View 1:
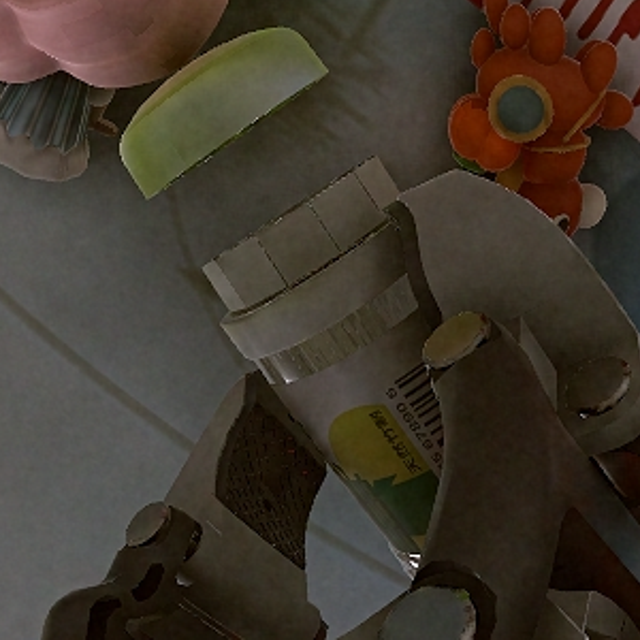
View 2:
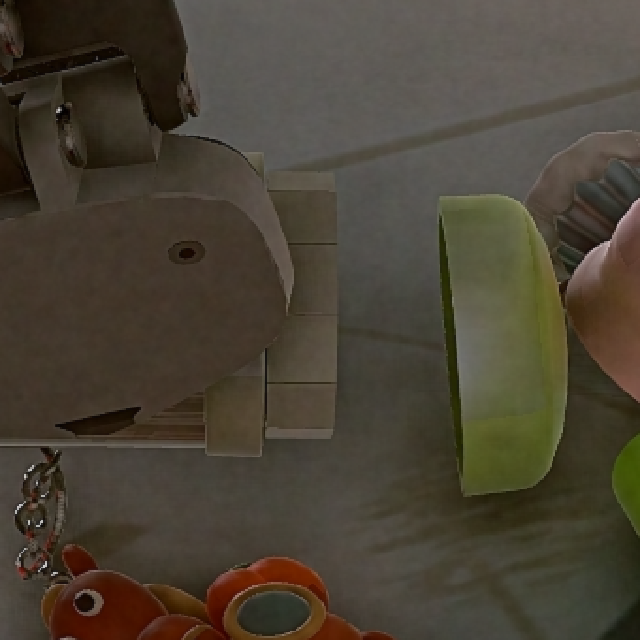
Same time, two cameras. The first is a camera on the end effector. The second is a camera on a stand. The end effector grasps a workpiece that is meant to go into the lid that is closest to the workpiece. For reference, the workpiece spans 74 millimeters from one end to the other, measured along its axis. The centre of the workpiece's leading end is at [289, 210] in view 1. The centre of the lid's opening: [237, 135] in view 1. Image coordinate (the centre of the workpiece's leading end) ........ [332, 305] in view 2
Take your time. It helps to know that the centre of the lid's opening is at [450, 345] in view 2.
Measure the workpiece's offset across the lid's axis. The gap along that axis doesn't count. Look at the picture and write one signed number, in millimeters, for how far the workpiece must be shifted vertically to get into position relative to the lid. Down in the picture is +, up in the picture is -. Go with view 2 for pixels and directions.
+7 mm

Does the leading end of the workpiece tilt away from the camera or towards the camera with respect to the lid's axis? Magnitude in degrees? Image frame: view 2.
away, 2.9°

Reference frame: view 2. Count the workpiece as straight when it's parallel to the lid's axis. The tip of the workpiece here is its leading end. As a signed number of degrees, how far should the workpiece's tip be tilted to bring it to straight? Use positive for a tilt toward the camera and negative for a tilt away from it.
+2.9°

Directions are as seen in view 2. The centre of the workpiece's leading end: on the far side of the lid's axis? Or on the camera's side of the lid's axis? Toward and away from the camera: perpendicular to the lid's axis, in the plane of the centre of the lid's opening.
camera's side

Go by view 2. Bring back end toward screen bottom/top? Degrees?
Toward screen bottom, 4.9°
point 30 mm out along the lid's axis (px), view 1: [326, 259]
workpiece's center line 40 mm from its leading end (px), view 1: [410, 390]
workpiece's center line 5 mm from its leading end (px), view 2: [296, 305]
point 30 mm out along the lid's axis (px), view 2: [243, 362]
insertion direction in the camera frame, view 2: [1.00, -0.08, -0.04]
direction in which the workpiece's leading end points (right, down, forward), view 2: [1.00, 0.01, 0.00]
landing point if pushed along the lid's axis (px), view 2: [449, 296]
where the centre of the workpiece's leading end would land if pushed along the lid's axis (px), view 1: [236, 135]
